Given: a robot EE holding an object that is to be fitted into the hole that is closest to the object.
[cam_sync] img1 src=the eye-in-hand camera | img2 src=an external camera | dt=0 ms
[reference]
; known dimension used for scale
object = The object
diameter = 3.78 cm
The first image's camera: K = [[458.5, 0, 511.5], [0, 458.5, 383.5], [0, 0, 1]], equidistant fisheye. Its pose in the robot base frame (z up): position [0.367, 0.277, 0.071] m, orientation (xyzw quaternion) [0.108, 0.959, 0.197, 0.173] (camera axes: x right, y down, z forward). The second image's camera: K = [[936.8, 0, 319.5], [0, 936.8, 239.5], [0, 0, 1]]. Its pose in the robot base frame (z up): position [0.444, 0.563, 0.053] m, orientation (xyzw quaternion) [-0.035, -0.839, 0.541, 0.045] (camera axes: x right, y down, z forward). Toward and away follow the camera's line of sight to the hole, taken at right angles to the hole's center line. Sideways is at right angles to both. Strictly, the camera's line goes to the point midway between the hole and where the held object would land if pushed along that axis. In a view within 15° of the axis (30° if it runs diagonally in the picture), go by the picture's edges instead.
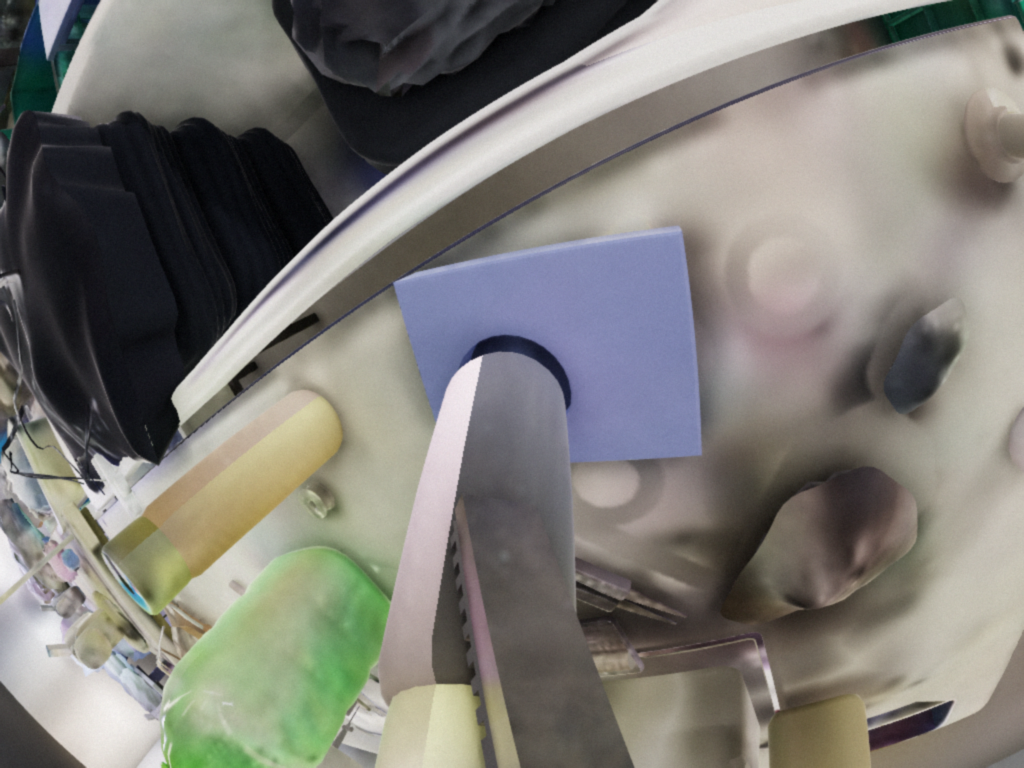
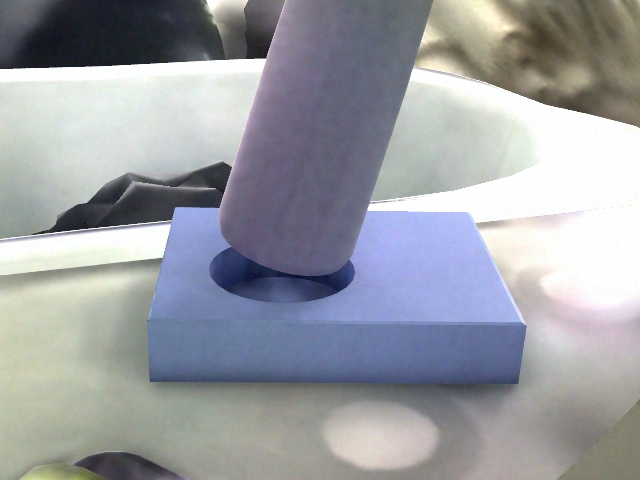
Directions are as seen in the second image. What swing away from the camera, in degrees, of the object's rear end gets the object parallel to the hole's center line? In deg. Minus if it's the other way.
3
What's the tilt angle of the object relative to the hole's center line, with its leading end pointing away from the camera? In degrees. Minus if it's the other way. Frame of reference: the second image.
3
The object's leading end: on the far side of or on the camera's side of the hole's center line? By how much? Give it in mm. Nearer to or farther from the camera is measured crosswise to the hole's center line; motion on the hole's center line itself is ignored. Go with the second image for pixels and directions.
0 mm
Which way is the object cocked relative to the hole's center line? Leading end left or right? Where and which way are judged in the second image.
left
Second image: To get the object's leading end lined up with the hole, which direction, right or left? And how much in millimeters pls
0 mm
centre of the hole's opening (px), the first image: [512, 391]
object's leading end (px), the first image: [504, 403]
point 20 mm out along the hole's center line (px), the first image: [492, 420]
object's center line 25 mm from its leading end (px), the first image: [500, 446]
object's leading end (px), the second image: [283, 241]
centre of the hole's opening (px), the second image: [282, 268]
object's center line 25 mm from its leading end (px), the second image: [309, 159]
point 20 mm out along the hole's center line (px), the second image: [283, 201]
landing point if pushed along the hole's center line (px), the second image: [282, 268]
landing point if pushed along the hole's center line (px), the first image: [512, 392]
